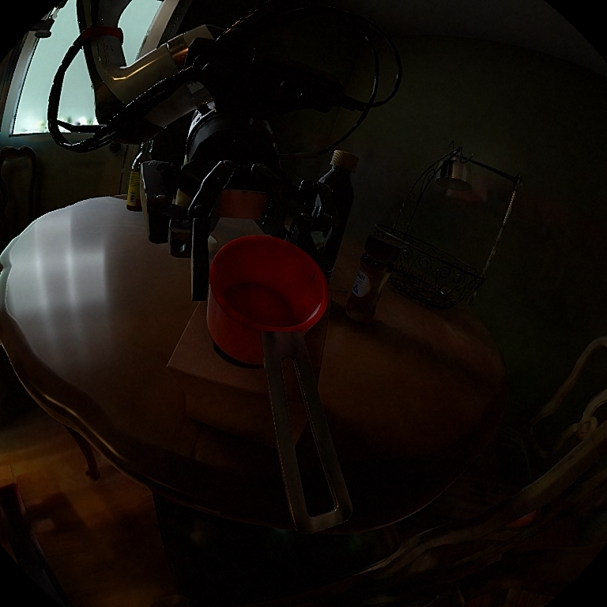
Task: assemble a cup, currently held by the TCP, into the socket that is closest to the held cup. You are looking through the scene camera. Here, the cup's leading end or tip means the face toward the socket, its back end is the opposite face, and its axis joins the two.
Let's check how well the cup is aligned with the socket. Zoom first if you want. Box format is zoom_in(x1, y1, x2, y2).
zoom_in(180, 230, 350, 400)
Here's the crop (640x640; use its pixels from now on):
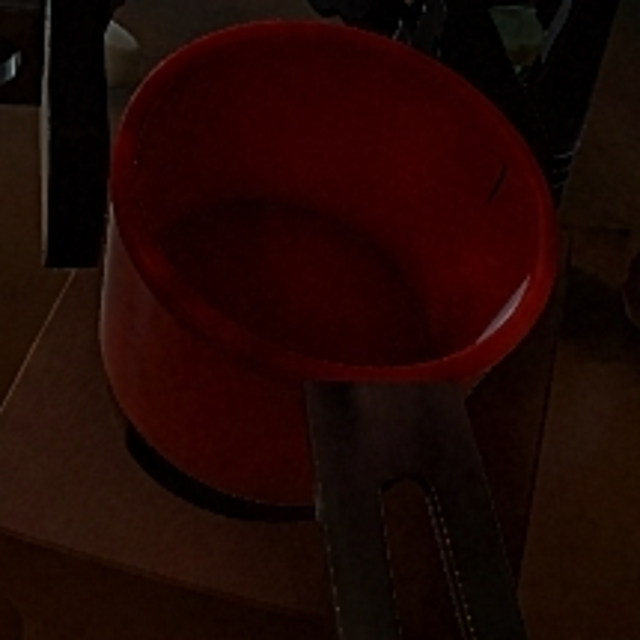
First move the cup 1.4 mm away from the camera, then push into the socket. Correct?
Not yet. Swing the cup's back end 15° left and 7° away from the camera, pivoting on its leading end. Then make that move, and push it straight in.
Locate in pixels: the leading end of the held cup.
[277, 339]
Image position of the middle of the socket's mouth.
[279, 363]
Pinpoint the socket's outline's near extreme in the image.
[294, 521]
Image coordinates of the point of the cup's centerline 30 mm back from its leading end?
[334, 208]
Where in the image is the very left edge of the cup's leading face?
[99, 329]
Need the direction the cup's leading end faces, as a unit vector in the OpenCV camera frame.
[-0.36, 0.55, 0.75]
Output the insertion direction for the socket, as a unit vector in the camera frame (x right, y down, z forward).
[-0.10, 0.65, 0.76]
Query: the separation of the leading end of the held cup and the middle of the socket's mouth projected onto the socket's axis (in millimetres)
7.8 mm
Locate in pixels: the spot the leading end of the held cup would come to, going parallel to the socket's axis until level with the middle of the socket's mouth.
[280, 372]
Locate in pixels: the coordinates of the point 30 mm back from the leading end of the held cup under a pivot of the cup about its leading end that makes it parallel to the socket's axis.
[266, 183]
